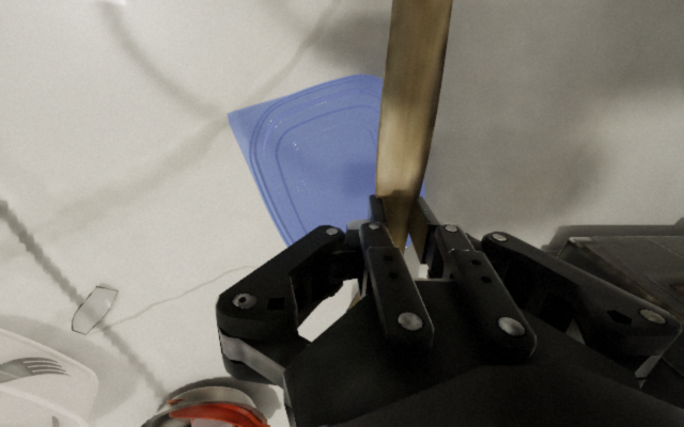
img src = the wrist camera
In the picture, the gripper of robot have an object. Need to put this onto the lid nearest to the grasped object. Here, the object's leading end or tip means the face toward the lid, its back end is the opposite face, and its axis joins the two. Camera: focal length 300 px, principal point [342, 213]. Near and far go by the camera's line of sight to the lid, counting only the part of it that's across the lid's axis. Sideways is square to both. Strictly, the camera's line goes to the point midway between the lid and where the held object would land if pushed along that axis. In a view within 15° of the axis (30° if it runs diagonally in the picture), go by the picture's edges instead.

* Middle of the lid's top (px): [347, 193]
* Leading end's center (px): [395, 233]
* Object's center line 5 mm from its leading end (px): [396, 237]
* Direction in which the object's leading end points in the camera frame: [0.02, -0.43, 0.90]
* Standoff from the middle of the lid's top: 62.5 mm
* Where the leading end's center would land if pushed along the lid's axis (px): [367, 185]
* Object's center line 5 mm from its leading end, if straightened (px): [398, 238]
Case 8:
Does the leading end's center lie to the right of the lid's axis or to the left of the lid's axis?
Right
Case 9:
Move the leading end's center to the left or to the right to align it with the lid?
Left
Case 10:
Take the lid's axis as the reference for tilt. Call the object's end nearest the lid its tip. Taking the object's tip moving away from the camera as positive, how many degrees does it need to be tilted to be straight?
-12°
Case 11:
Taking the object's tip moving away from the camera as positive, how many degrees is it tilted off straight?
12°
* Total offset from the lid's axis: 15.8 mm
